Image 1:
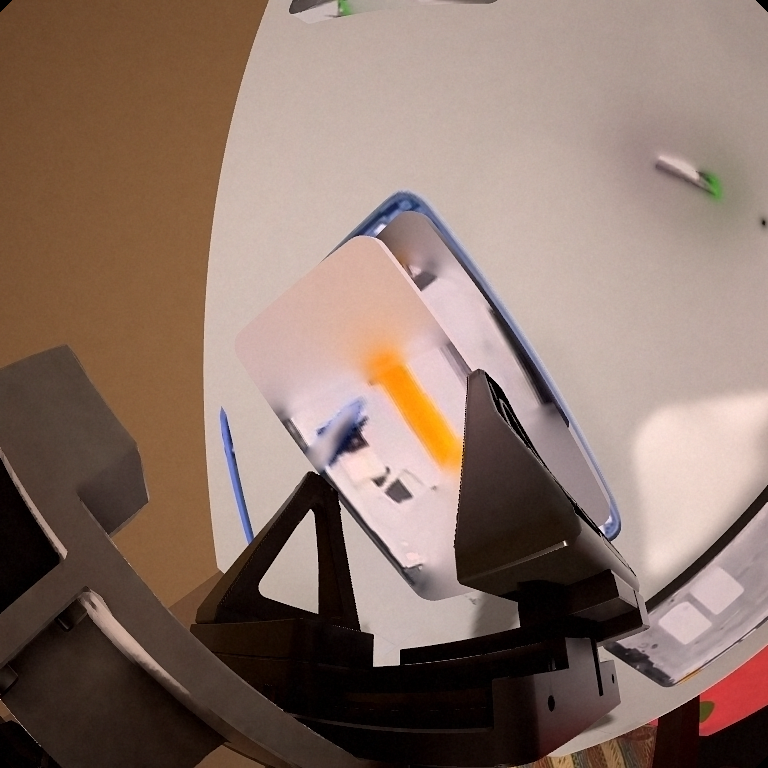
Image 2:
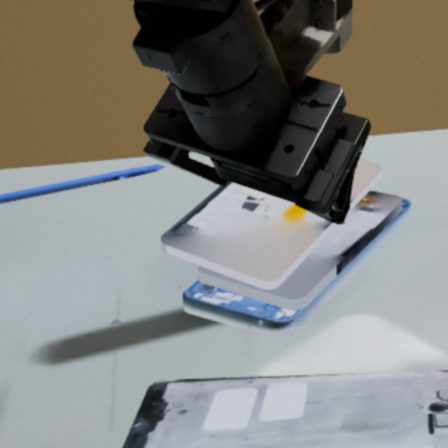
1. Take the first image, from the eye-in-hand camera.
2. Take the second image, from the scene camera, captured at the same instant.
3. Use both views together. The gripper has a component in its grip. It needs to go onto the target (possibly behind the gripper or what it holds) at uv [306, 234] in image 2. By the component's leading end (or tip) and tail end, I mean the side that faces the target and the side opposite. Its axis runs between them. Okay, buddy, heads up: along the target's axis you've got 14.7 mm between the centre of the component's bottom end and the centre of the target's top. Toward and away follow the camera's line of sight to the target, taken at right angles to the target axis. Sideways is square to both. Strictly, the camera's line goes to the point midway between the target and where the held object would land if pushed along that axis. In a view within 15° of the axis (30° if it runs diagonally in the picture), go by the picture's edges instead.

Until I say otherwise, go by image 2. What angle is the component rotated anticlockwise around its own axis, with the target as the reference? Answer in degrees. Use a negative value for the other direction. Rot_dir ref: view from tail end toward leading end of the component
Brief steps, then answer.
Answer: Across its leading end, its midline runs from [224, 190] to [336, 226]
Matched to the target, that would run from [224, 189] to [336, 227]
So it's rolled about 1° anticlockwise
Answer: 1
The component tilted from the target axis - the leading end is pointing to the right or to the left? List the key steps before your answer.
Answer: Leading end at [279, 208]
10 mm back along its center line: [279, 194]
If it were straight, that would be at [278, 193]
The difference has a component of 1.0 px to the right
At about 1.62 px/mm, that's 1.0 / 1.62 = 0.6 mm
Its tail end leans asin(0.6 / 10) = 3° that way, so its leading end points to the left
Answer: Left
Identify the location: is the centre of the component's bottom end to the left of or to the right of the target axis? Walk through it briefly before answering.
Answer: Leading end at [279, 208], target at [306, 234]
Gap along the axis ≈ 14.7 mm
Pushed straight on, it lands at [280, 229]
Its miss has a component of 25.7 px to the left
Scale that way ≈ 1.61 px/mm
Offset = 25.7 / 1.61 = 16.0 mm
Answer: Left
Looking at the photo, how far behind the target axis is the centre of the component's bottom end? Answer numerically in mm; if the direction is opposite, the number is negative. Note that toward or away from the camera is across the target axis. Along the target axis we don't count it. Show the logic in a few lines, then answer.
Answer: Image 2: leading end at [279, 208], target at [306, 234]
Image 1: leading end at [404, 442], target at [451, 407]
Let g be the gap along the axis, d the offset away from image 2's camera, and s the offset to the right in image 2
s ≈ -16.0 mm
In image 2 it looks 16.8 mm out along the axis: 0.89 g + 0.45 d + 0.01 s = 16.8
In image 1 it looks -3.2 mm across the axis (down is positive): -0.95 d - 0.3 s = -3.2
Solving: g = 14.8 mm, d = 8.4 mm
Answer: 8.4
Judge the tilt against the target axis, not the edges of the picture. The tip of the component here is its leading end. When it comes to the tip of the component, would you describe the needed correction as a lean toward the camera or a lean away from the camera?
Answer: Toward
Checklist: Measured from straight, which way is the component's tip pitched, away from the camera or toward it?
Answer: The tip is pitched 8° away from the camera.
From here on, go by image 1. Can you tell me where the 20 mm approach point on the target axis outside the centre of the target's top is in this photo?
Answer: [432, 426]
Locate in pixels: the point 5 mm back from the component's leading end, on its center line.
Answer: [399, 448]
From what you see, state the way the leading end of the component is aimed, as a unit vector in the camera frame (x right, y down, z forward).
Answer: [0.36, -0.29, 0.89]
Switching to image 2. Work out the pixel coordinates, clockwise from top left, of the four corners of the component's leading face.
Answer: [154, 250], [283, 138], [390, 170], [273, 293]
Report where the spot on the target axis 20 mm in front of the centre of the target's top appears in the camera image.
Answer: [305, 204]
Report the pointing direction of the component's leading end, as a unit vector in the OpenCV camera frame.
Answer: [-0.04, 0.90, 0.44]
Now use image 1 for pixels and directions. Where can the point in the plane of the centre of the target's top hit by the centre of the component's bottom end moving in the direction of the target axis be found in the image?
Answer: [419, 428]
